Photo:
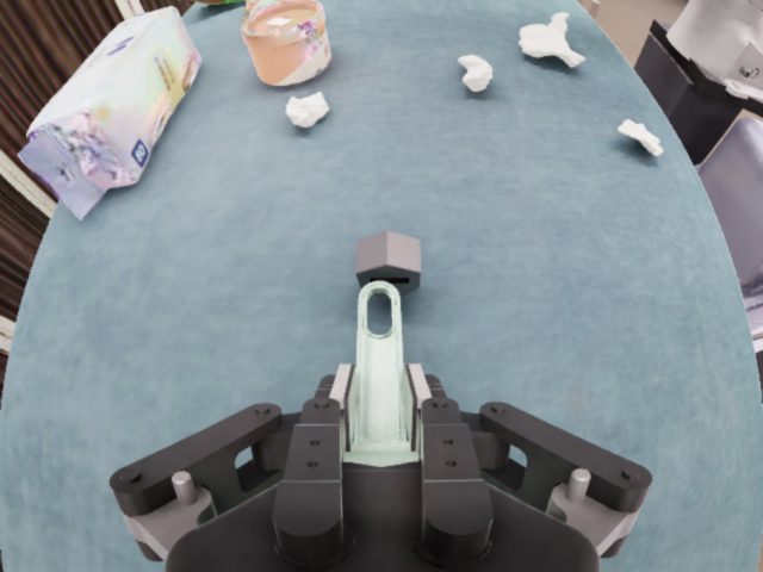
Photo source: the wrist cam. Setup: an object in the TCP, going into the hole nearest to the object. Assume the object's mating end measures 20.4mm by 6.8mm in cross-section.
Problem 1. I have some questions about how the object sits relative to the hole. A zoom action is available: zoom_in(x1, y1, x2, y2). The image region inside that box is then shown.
zoom_in(240, 210, 470, 440)
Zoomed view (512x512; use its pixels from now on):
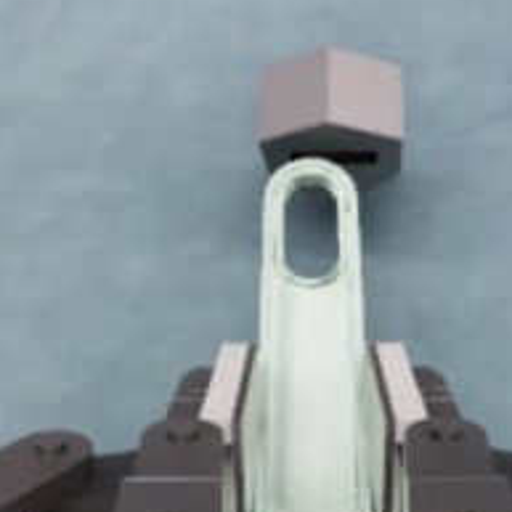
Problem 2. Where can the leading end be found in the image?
(310, 163)
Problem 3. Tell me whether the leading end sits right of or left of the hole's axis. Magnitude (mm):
left, 5.0 mm
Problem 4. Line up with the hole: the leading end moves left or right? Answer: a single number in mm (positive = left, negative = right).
-5.0
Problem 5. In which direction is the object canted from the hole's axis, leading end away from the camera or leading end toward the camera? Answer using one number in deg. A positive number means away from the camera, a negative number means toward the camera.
6
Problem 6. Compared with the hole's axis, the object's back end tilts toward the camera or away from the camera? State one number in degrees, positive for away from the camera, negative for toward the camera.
-6
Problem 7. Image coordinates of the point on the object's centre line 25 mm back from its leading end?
(311, 265)
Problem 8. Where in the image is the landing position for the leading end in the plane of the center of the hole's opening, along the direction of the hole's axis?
(311, 147)
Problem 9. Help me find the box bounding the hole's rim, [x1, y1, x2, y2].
[286, 150, 377, 165]
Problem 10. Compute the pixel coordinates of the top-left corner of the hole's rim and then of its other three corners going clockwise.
(286, 152), (377, 150), (377, 163), (289, 165)
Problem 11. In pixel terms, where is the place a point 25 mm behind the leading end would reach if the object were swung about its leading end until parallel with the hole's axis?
(309, 269)
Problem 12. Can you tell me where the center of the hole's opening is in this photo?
(332, 158)
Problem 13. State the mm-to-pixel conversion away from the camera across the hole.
1.7
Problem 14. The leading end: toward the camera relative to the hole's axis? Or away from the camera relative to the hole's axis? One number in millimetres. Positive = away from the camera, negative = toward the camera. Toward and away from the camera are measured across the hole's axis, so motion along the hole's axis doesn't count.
-5.7
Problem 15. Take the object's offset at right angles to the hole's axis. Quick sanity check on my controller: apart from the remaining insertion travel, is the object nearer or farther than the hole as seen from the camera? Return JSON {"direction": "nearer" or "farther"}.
{"direction": "nearer"}
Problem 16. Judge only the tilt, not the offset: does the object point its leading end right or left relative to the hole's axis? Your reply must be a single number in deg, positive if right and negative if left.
-1
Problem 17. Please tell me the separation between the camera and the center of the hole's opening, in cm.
19.1 cm
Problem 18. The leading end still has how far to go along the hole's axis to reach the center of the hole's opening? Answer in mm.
3.9 mm
